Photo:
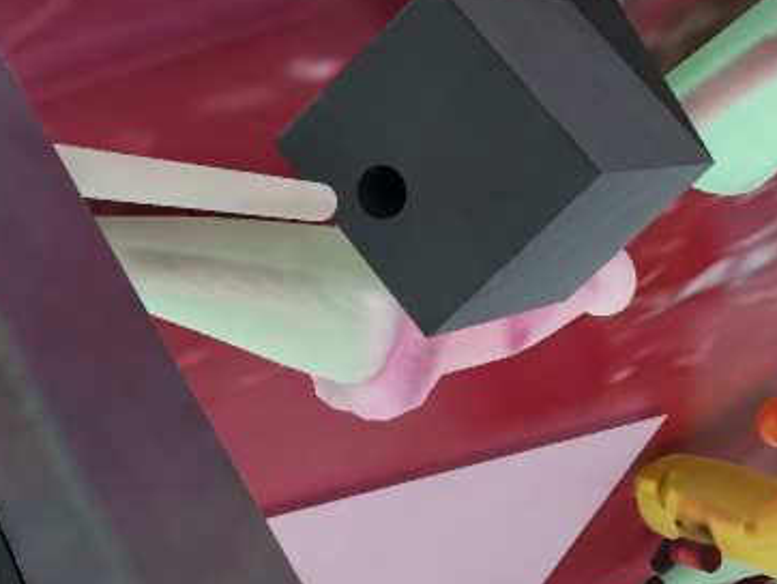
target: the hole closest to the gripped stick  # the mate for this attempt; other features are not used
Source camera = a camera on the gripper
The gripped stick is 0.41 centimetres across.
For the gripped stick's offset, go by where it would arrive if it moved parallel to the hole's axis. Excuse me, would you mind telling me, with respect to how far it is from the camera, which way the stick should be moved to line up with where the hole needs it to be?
Farther from the camera
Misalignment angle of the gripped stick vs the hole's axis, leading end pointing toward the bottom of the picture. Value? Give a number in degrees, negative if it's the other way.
5
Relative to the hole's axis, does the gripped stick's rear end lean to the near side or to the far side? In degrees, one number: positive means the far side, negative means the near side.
-3
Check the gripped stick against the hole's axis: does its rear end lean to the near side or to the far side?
near side
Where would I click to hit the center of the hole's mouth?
[381, 192]
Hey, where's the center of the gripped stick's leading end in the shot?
[321, 202]
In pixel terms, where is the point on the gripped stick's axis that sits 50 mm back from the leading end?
[91, 173]
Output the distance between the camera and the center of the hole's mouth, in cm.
22.9 cm
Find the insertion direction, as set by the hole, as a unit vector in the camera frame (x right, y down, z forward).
[0.45, 0.06, 0.89]
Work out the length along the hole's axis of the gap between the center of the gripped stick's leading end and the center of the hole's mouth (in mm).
20.2 mm
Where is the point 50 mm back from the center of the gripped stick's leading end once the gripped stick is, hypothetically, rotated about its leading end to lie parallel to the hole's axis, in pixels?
[65, 227]
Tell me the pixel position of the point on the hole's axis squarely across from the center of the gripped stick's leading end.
[305, 199]
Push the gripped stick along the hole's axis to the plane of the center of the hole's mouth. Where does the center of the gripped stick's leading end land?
[396, 195]
